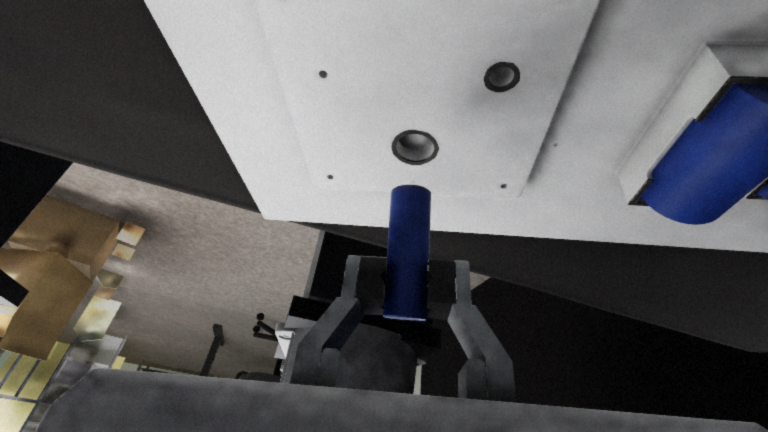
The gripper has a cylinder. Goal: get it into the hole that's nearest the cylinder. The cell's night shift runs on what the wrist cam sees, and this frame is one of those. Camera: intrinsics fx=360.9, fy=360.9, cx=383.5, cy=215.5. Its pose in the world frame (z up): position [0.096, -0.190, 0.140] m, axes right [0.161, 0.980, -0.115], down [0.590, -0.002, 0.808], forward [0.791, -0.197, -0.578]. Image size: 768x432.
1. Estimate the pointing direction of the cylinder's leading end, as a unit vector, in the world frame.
[-0.29, 0.00, -0.96]
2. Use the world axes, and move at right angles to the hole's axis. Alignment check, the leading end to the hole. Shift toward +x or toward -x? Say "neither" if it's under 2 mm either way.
+x
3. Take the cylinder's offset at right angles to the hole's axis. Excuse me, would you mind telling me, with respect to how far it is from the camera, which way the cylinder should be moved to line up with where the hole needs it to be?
Farther from the camera
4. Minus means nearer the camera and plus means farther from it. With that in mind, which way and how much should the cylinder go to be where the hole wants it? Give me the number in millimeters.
+5.0 mm
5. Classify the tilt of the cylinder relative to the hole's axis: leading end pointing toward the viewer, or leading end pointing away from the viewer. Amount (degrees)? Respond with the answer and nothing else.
toward, 17°
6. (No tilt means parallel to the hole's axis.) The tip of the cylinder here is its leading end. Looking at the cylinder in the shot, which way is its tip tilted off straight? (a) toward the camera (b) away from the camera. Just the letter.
a
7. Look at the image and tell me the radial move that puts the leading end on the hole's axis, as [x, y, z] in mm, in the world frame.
[4.9, -0.8, 0.0]
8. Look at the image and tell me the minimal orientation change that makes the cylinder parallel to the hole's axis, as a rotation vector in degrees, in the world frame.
[0, -17, 0]
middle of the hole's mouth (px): (415, 148)
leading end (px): (411, 192)
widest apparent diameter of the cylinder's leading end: 40 px
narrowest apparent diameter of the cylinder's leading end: 15 px
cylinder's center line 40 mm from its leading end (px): (406, 291)
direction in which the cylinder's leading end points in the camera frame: [0.07, -0.94, 0.32]
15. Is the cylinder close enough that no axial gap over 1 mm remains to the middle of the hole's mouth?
no
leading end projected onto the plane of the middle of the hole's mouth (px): (415, 140)
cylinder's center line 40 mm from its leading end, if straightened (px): (402, 281)
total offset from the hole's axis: 5.0 mm
